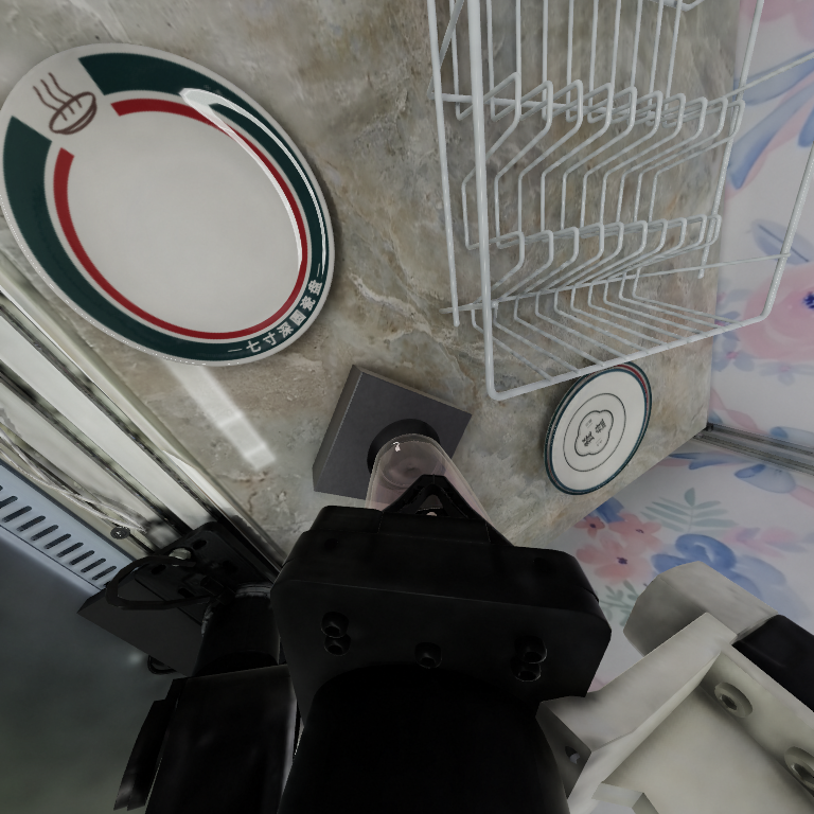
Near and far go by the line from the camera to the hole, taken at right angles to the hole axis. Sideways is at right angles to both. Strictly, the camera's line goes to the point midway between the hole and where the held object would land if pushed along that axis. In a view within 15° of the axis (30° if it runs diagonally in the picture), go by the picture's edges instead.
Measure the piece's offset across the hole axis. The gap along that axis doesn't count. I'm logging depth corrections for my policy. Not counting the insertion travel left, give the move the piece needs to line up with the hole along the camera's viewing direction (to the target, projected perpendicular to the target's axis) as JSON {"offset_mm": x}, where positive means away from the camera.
{"offset_mm": 4.3}
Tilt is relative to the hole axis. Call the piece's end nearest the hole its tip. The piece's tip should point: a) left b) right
a
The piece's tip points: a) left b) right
b
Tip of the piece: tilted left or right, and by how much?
Right by 16°
